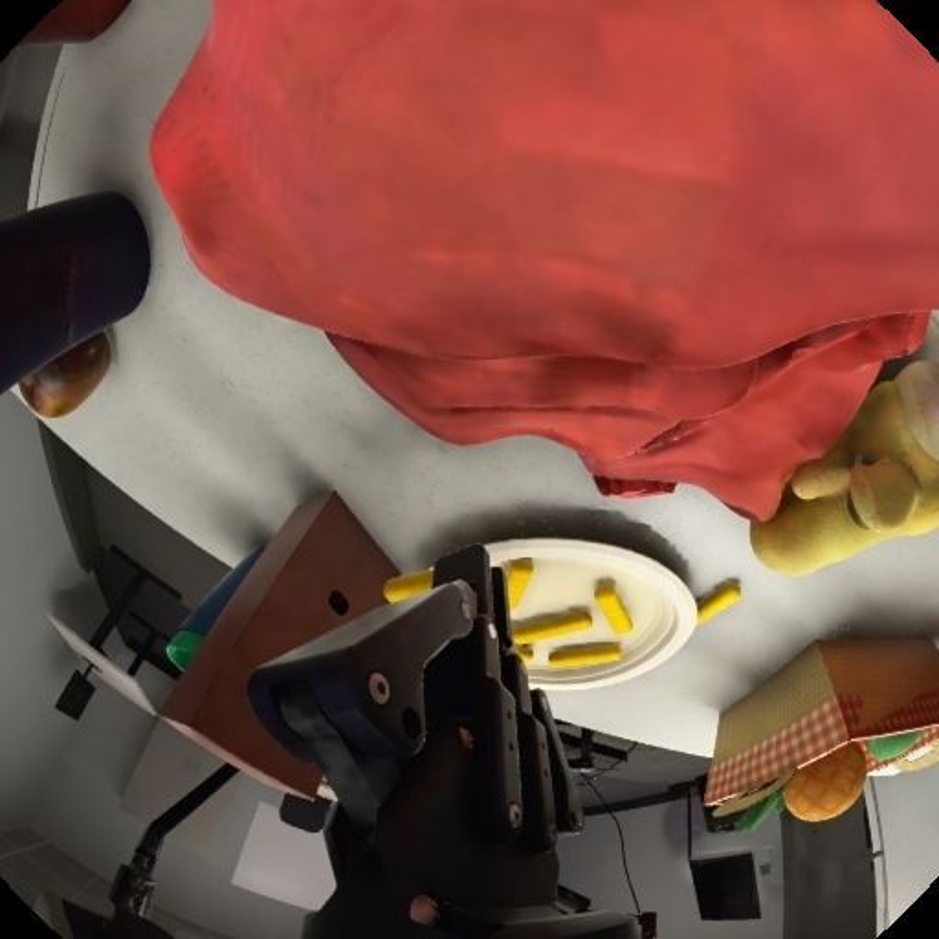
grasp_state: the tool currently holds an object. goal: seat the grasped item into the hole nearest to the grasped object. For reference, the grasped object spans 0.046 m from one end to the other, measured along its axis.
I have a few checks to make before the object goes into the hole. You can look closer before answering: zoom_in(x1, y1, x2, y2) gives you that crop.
zoom_in(260, 540, 450, 730)
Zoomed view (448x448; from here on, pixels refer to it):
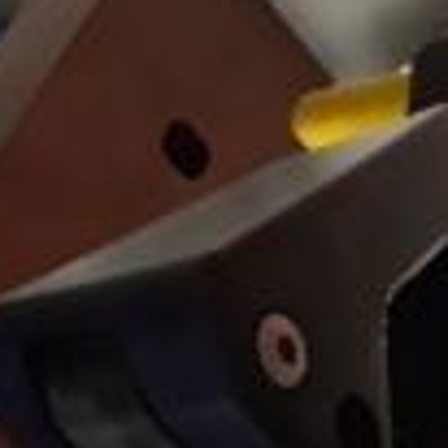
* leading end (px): (305, 128)
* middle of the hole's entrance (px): (186, 149)
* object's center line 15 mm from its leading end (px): (372, 114)
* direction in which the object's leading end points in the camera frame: [-0.87, 0.31, 0.37]
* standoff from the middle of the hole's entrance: 36 mm
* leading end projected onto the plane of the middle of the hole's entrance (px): (170, 150)
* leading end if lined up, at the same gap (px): (320, 126)
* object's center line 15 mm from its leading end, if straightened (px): (371, 116)

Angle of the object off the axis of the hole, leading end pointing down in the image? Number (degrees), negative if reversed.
1

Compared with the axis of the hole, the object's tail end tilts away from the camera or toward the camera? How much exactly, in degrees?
away, 2 deg

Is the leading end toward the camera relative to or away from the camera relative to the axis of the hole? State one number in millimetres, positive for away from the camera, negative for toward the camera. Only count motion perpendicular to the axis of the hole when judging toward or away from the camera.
-5

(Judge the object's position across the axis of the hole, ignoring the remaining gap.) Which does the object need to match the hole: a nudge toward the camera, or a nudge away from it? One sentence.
It needs a nudge away from the camera.
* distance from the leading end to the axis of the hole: 5 mm
